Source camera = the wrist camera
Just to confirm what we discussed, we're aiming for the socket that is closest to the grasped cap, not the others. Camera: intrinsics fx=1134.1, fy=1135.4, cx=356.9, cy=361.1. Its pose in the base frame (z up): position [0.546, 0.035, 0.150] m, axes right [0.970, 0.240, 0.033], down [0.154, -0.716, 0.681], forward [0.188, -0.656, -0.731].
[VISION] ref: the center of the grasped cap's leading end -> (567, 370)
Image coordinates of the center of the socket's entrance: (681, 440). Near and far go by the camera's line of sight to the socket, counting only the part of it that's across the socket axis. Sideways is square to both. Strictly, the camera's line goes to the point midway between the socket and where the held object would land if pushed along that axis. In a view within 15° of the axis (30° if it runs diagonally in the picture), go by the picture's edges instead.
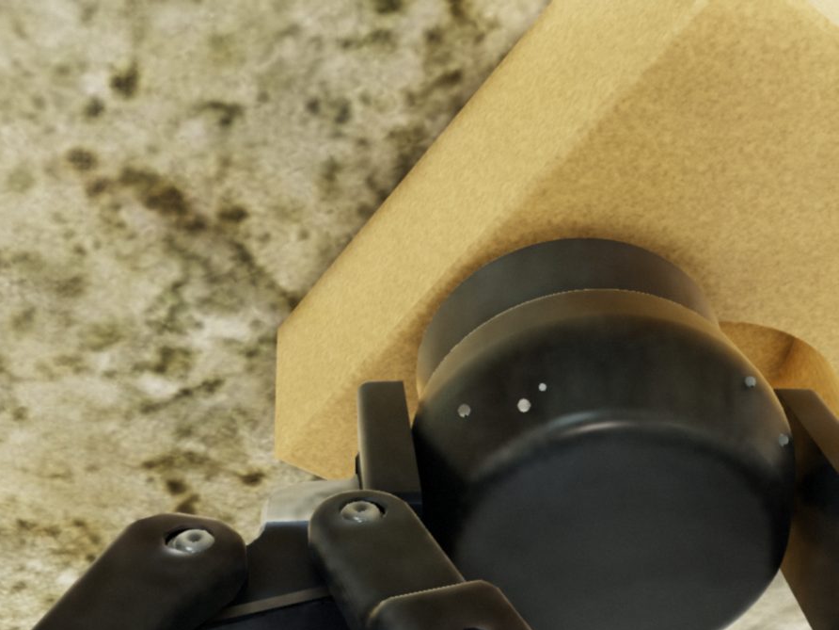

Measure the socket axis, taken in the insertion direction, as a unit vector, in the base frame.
[0.00, 0.00, -1.00]
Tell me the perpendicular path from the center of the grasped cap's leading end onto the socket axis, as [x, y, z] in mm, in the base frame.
[31.2, -19.9, 0.0]
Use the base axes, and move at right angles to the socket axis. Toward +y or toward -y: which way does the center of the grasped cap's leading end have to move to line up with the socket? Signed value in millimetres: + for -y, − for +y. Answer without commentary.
20
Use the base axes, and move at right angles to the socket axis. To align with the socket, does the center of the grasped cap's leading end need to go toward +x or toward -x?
+x
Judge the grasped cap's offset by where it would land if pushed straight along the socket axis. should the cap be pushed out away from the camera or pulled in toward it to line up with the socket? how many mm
pushed out away from the camera, 34 mm
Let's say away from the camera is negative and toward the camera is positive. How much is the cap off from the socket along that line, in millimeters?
+34 mm
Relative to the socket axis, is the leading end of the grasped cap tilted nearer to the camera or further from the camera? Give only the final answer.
further
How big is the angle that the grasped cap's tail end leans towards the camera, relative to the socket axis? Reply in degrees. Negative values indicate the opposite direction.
9
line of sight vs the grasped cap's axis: 36°
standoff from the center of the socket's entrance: 9 mm
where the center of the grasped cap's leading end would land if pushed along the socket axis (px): (558, 332)
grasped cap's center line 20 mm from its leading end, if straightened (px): (590, 465)
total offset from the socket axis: 37 mm
